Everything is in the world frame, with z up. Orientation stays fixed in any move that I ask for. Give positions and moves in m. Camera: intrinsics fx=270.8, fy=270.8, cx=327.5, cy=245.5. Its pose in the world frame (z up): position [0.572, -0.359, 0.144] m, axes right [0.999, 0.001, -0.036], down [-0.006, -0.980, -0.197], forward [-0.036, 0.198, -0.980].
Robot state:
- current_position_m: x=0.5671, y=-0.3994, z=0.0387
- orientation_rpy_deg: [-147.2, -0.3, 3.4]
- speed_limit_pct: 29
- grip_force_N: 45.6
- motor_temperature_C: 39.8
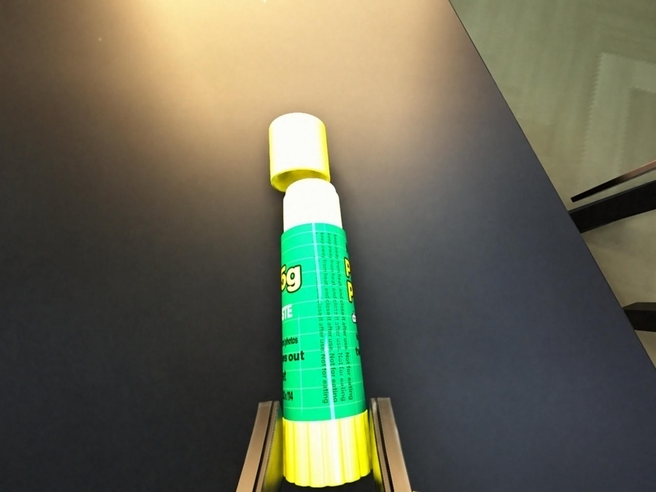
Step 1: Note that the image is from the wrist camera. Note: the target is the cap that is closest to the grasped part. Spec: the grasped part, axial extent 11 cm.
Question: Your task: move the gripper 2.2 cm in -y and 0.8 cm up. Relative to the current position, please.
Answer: x=0.0000, y=-0.0220, z=0.0080
